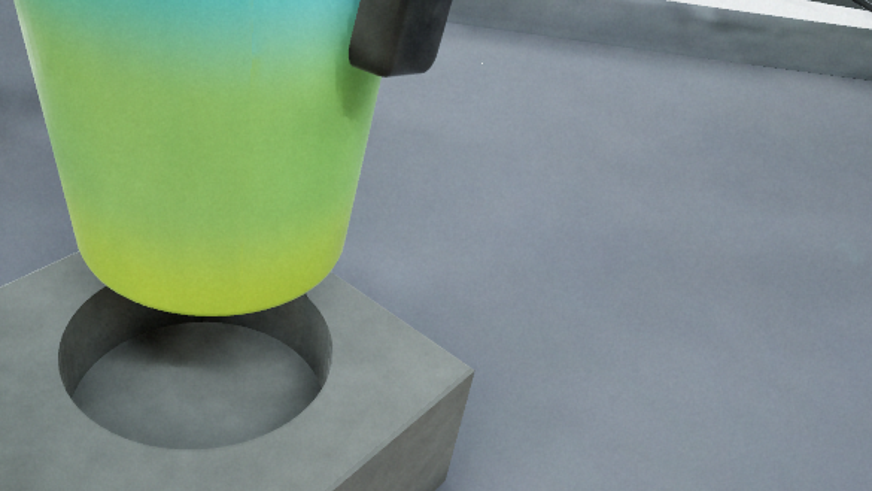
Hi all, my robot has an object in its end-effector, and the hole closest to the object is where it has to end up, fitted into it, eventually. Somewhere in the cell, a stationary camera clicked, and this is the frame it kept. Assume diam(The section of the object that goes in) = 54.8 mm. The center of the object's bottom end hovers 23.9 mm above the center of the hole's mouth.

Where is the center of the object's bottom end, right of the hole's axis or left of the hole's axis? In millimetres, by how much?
Right, 2.9 mm
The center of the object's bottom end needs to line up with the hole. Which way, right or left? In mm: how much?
Left, 2.9 mm
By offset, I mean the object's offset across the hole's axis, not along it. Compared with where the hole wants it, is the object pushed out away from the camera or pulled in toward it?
Pushed out
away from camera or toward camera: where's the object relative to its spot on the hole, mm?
away from camera, 7.1 mm
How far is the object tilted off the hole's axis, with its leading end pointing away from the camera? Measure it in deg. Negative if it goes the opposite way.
-1.0
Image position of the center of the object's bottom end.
[215, 236]
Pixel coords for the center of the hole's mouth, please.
[201, 345]
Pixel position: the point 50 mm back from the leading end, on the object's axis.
[213, 1]
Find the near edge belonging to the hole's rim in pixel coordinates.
[200, 449]
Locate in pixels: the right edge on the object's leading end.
[341, 236]
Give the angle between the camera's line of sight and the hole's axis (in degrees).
44.7°
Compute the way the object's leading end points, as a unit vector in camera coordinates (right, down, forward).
[-0.17, 0.77, 0.62]
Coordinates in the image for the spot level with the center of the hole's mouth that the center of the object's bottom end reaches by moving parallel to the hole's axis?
[215, 321]
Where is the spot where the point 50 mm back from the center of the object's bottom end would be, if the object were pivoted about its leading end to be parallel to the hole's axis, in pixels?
[217, 3]
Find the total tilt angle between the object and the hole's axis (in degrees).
1.3°
